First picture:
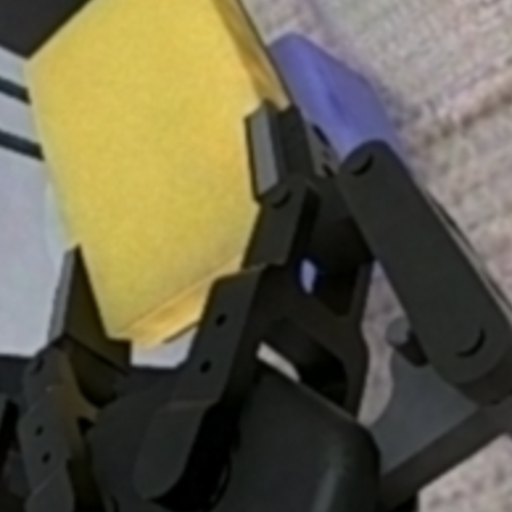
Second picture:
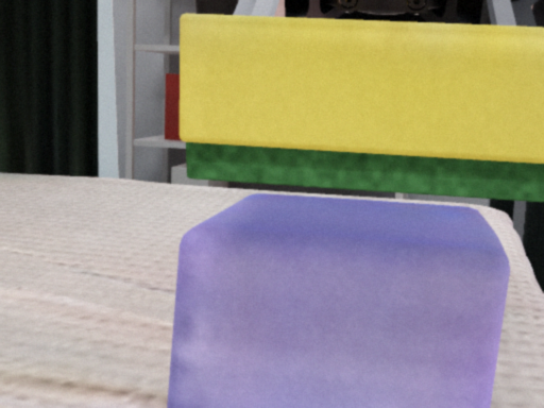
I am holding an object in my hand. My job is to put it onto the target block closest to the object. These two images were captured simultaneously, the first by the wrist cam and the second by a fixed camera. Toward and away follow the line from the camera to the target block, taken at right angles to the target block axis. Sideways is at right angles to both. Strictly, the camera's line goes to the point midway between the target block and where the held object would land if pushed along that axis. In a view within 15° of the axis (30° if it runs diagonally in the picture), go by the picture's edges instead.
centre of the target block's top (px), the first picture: [239, 169]
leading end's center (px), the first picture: [198, 149]
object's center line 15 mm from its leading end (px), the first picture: [166, 134]
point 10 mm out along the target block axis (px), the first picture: [221, 160]
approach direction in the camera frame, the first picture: [0.56, 0.23, 0.79]
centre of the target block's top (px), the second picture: [353, 215]
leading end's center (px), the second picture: [370, 159]
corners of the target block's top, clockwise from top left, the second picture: [180, 229], [251, 189], [485, 205], [508, 255]
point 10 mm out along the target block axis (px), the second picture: [356, 176]
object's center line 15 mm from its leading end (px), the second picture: [374, 97]
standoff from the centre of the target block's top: 14.8 mm
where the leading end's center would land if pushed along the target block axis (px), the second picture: [366, 220]
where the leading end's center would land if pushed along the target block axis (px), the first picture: [225, 161]
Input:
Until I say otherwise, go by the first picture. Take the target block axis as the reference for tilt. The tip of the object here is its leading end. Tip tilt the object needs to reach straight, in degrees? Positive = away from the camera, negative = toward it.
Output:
+1.5°
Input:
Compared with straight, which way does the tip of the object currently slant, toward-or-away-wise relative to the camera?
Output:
Toward the camera
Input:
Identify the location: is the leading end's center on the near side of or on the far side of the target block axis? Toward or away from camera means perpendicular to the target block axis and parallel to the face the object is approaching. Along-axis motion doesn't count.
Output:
far side
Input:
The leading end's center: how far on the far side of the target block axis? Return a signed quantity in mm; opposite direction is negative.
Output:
6.1
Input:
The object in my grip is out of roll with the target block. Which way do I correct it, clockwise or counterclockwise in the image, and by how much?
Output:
Clockwise, by 2.7°.
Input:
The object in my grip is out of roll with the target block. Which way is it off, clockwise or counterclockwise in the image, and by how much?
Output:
Counterclockwise, by 2.7°.
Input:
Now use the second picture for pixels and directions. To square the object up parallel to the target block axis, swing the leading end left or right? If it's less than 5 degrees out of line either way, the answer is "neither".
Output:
neither
